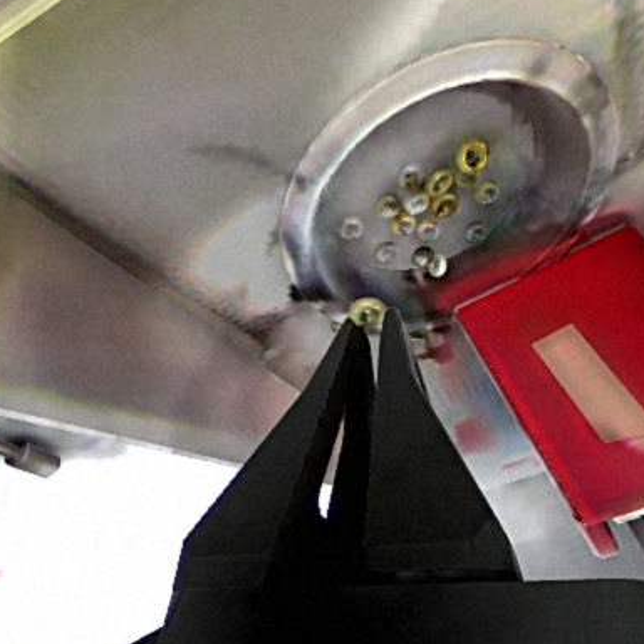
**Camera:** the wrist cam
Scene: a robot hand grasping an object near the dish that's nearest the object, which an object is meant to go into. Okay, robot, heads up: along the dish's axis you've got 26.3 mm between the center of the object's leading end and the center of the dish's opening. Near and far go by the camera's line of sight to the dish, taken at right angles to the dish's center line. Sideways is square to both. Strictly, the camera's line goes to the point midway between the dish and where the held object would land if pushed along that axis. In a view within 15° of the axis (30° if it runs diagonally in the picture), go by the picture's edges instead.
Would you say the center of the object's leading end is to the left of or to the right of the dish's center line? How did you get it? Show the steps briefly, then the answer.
Leading end at [368, 308], dish at [448, 232]
Gap along the axis ≈ 26.3 mm
Pushed straight in, it lands at [349, 247]
Its miss has a component of 97.6 px to the left
Scale that way ≈ 3.08 px/mm
Offset = 97.6 / 3.08 = 31.7 mm
Answer: Left
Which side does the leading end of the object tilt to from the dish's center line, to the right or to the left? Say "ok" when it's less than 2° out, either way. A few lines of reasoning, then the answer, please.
Leading end at [368, 308]
10 mm back along its center line: [368, 336]
If it were straight, that would be at [376, 335]
The difference has a component of 7.4 px to the left
At about 3.55 px/mm, that's 7.4 / 3.55 = 2.1 mm
Its back end leans asin(2.1 / 10) = 12° that way, so its leading end points to the right
Answer: Right
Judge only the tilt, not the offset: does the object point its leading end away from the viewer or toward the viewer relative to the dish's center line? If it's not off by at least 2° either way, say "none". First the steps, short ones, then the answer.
Leading end at [368, 308]
10 mm back along its center line: [368, 336]
If it were straight, that would be at [376, 335]
The difference has a component of 1.9 px toward the viewer
At about 2.07 px/mm, that's 1.9 / 2.07 = 0.9 mm
Its back end leans asin(0.9 / 10) = 5° that way, so its leading end points away from the viewer
Answer: Away
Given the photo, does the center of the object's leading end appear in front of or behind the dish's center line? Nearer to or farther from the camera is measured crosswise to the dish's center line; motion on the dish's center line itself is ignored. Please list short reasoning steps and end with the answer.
Leading end at [368, 308], dish at [448, 232]
Gap along the axis ≈ 26.3 mm
Pushed straight in, it lands at [349, 247]
Its miss has a component of 26.9 px toward the viewer
Scale that way ≈ 2.17 px/mm
Offset = 26.9 / 2.17 = 12.4 mm
Answer: In front
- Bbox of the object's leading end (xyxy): [349, 295, 387, 320]
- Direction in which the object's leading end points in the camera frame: [0.01, -0.82, 0.57]
